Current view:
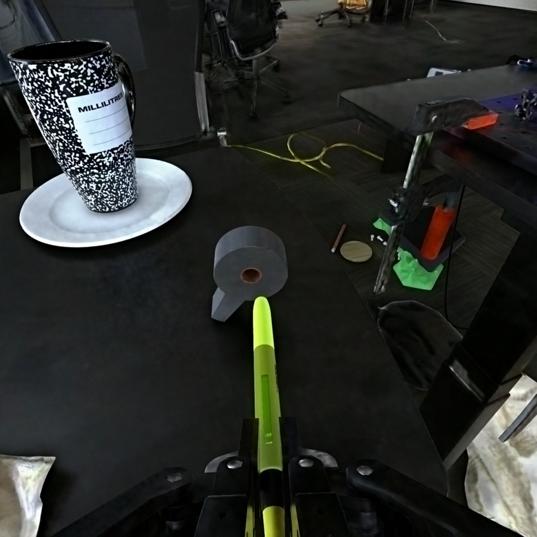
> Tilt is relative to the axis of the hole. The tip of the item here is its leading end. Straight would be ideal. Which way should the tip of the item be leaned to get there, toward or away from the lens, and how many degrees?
Toward the lens, 11.0°
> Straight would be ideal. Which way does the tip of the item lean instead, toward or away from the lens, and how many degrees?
Away from the lens, 11.0°
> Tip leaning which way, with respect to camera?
Away from the camera.
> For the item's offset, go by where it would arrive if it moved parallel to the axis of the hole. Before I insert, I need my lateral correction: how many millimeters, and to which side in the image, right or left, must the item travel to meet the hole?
6.4 mm, left
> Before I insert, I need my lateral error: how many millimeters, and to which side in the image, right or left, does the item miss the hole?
6.4 mm, right
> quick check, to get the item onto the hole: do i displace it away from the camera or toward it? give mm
toward the camera, 9.8 mm
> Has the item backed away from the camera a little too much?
Yes
